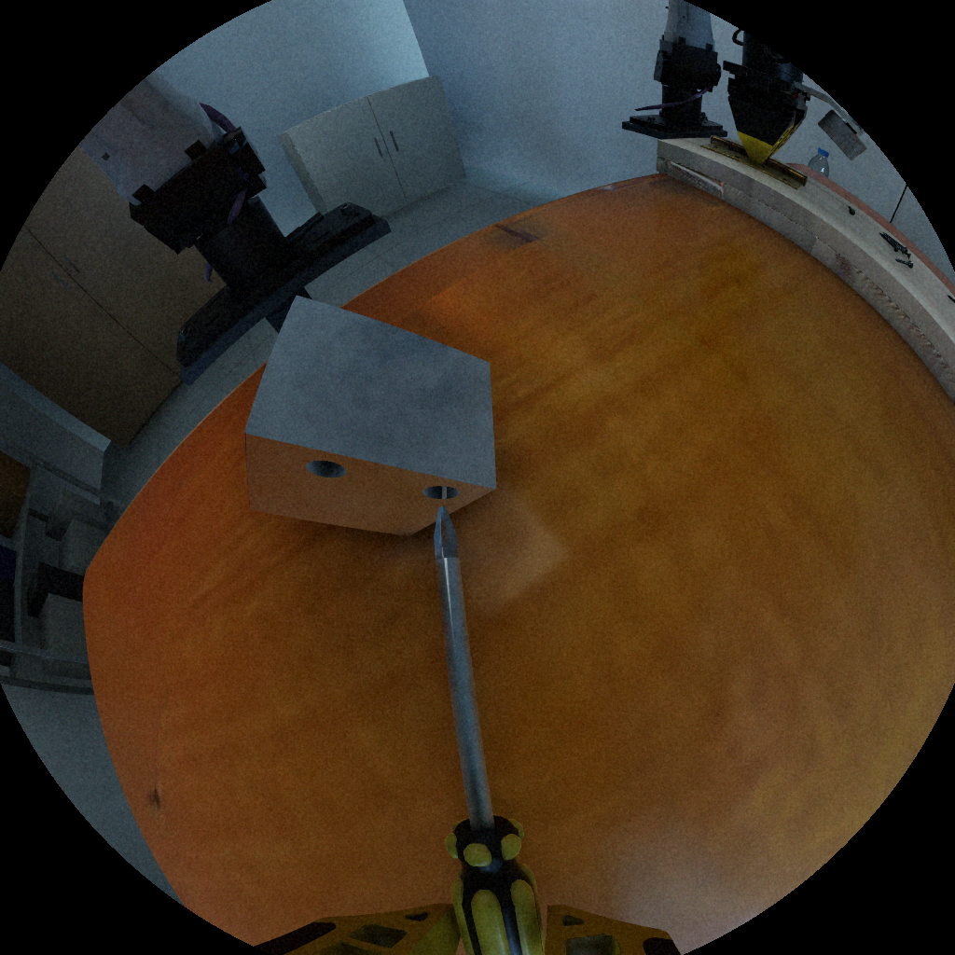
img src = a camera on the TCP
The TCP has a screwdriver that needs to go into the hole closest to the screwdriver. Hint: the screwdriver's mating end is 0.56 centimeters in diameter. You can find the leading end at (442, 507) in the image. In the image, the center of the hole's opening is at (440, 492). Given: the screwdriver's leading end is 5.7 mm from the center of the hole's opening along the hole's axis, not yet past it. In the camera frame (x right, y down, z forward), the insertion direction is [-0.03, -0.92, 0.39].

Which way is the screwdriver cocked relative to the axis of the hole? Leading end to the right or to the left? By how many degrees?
Left, 5°

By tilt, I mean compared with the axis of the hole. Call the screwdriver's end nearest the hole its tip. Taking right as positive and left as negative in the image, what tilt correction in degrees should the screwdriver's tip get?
5°

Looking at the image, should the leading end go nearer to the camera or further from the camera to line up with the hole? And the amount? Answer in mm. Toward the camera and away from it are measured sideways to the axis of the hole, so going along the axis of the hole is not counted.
Further, 5 mm

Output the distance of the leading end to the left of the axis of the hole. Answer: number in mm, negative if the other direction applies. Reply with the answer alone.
0

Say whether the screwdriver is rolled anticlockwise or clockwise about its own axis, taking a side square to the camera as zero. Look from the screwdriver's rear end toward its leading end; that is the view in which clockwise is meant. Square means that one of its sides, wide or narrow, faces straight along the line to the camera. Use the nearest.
Clockwise
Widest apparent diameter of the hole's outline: 37 px
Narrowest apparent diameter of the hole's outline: 13 px
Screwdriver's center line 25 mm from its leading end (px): (452, 611)
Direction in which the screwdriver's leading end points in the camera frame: [-0.12, -0.92, 0.38]
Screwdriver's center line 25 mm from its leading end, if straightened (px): (442, 611)
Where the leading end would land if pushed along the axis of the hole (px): (442, 485)
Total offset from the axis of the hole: 5 mm
